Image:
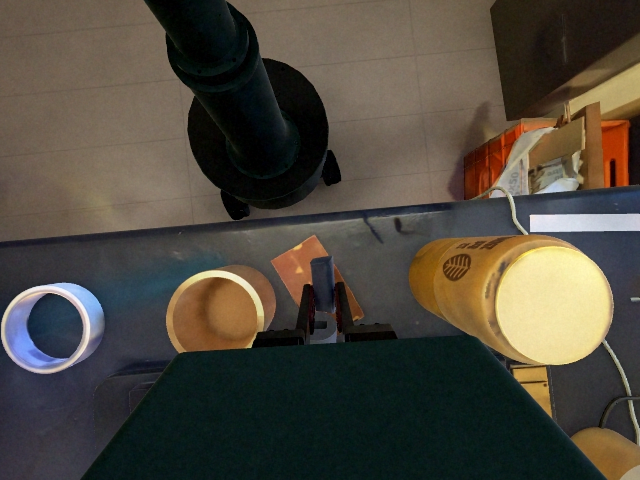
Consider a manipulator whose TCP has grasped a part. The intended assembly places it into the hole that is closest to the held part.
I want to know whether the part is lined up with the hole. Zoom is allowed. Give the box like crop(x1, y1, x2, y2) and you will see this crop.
crop(270, 250, 390, 370)
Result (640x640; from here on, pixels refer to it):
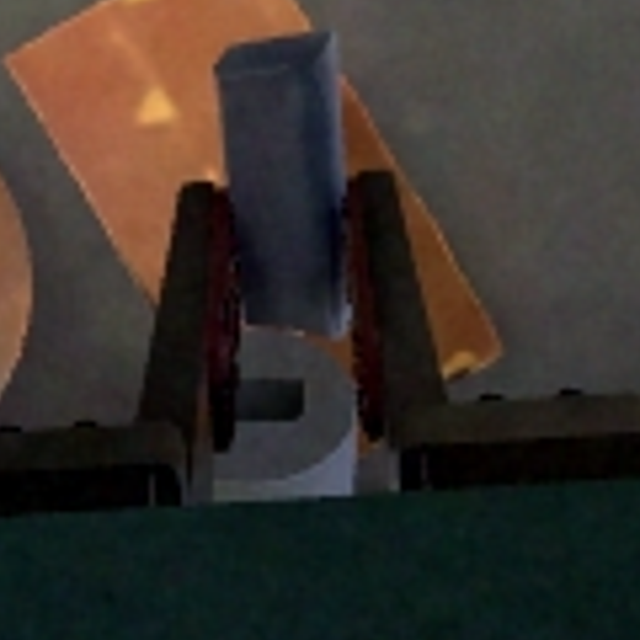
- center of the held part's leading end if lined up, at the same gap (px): (251, 300)
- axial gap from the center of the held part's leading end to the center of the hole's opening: 21.4 mm
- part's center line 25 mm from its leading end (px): (284, 192)

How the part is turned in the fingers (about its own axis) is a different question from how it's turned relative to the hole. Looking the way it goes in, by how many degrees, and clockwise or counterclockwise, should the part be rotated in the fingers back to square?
It should be rotated 19° counterclockwise back to square.

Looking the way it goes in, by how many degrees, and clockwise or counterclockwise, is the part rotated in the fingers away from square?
It's rotated 19° clockwise away from square.

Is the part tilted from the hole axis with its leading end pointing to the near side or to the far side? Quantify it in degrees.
0°

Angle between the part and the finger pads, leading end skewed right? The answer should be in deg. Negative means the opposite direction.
0

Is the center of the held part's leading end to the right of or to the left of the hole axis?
right

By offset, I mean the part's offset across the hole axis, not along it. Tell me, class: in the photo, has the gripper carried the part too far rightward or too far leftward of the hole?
It has carried it too far rightward.

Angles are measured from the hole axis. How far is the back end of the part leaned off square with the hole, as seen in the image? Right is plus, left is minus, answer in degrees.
-5°

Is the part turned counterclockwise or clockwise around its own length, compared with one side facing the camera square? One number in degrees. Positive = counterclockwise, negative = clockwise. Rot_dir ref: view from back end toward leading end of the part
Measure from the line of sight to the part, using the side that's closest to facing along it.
-21
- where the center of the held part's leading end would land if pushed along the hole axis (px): (293, 421)
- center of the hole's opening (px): (251, 399)

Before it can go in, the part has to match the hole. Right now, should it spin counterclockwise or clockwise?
counterclockwise

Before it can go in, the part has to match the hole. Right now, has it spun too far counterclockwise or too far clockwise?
clockwise
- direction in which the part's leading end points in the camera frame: [0.08, 0.89, 0.45]
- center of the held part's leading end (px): (295, 321)
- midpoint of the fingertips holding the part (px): (290, 228)
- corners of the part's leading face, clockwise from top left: (254, 295), (353, 313), (339, 348), (237, 329)

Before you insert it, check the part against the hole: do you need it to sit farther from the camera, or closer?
Farther
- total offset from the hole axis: 8.4 mm
